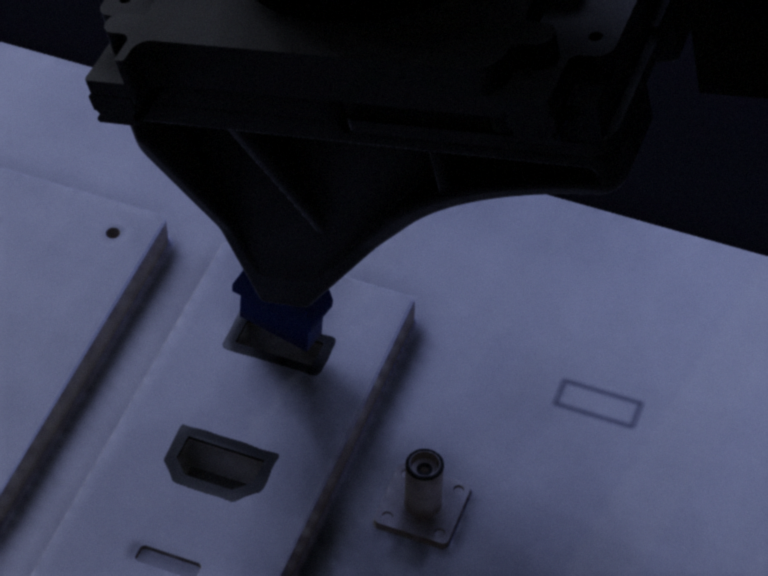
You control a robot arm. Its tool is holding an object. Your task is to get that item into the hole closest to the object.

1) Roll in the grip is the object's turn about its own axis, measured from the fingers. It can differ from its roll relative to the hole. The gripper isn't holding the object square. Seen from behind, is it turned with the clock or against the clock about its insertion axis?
It's turned with the clock.
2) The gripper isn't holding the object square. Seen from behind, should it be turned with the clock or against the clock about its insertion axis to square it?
It should be turned against the clock.
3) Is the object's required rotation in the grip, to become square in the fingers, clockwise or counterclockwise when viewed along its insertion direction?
Counterclockwise
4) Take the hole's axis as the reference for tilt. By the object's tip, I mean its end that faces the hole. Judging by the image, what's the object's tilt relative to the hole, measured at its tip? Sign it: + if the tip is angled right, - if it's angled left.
-4°
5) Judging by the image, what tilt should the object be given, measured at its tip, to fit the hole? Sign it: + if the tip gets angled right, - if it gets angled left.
4°
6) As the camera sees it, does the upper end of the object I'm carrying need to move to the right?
No
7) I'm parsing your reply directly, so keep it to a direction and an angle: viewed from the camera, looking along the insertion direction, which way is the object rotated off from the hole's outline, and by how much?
clockwise 10°
